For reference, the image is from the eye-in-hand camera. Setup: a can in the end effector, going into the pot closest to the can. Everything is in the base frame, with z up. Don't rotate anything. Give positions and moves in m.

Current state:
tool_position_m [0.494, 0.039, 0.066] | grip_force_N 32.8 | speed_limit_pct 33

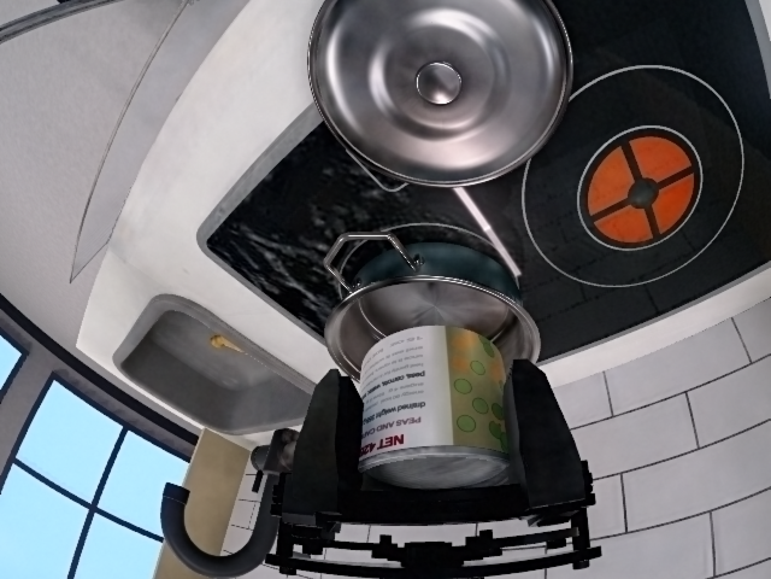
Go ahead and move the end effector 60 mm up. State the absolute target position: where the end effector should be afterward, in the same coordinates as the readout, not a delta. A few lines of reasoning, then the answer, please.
Now at [0.494, 0.039, 0.066]
Move by [0.000, 0.000, 0.060]
x: 0.494 + 0.000 = 0.494
y: 0.039 + 0.000 = 0.039
z: 0.066 + 0.060 = 0.126
So: [0.494, 0.039, 0.126]
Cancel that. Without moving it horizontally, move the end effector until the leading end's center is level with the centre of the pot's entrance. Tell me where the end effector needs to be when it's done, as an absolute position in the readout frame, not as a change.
[0.494, 0.039, 0.059]
